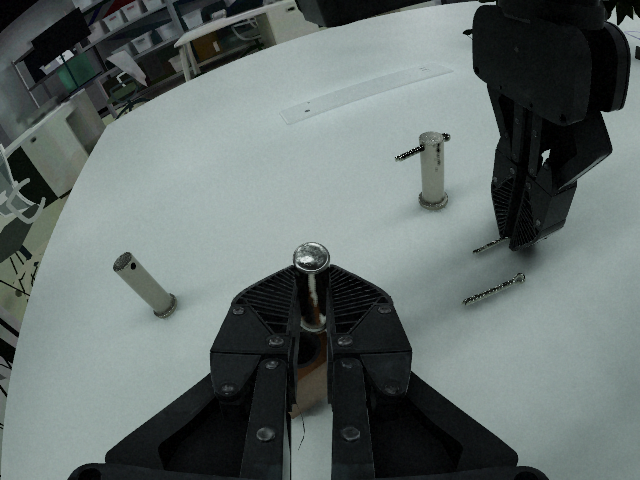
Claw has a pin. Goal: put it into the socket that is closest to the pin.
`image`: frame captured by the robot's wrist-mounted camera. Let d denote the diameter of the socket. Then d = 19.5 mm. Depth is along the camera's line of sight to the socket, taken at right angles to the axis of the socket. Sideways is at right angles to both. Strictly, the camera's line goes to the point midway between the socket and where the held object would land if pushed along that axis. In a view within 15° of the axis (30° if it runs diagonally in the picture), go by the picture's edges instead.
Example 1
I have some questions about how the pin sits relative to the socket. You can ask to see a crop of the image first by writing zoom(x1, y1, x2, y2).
zoom(220, 200, 420, 400)
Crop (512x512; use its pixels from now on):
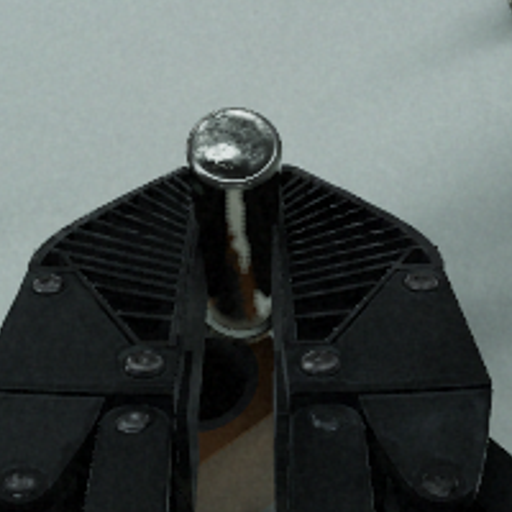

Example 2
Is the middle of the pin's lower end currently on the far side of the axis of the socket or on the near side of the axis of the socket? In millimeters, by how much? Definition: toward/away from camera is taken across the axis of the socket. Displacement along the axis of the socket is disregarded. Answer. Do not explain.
Far side, 7 mm

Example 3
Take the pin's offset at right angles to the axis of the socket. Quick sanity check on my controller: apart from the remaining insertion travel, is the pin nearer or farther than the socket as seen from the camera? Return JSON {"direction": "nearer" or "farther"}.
{"direction": "farther"}

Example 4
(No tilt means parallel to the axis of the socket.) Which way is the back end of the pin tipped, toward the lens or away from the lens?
Toward the lens

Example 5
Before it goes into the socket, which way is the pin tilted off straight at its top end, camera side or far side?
Camera side

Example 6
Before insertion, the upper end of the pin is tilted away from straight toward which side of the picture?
Right
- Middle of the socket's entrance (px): (202, 378)
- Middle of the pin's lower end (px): (241, 304)
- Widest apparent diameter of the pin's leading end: 87 px
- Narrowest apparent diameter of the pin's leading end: 80 px
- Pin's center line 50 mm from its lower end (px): (235, 190)
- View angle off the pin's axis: 21°
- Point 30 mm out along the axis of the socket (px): (154, 311)
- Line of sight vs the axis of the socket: 30°
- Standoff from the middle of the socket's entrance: 7 mm
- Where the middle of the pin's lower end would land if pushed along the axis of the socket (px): (248, 319)
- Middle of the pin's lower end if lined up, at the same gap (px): (193, 365)
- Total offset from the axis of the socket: 16 mm
